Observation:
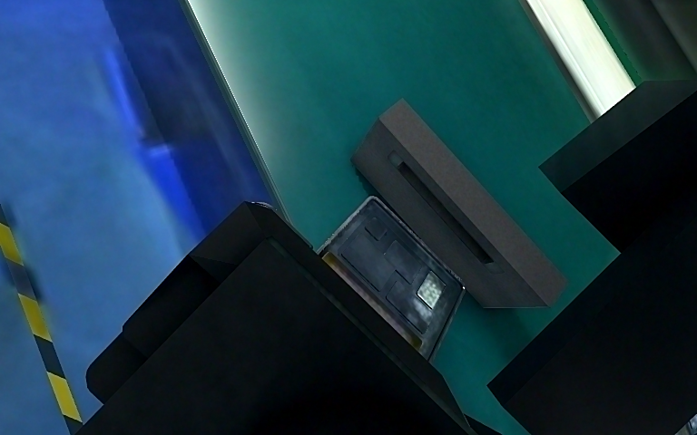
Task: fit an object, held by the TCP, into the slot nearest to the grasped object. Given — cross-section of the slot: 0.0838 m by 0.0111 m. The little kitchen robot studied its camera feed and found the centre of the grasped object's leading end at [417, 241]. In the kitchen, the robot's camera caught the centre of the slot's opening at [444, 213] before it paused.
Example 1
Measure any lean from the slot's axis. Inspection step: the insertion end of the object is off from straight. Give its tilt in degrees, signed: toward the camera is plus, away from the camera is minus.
-19°

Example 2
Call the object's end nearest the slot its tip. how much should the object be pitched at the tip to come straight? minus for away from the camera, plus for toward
+19°
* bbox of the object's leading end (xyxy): [369, 194, 466, 287]
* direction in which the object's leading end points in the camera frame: [0.53, -0.55, 0.64]

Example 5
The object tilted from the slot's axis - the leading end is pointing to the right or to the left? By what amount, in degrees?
7° left

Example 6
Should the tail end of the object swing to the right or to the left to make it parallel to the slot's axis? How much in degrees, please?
7° left
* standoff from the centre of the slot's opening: 26.8 mm
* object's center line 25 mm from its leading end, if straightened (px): [390, 269]
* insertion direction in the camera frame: [0.70, -0.63, 0.35]
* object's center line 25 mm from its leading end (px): [399, 268]

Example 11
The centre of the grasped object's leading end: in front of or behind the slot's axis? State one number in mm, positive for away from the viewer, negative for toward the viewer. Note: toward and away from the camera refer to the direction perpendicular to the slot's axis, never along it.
0.3
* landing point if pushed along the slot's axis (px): [444, 214]
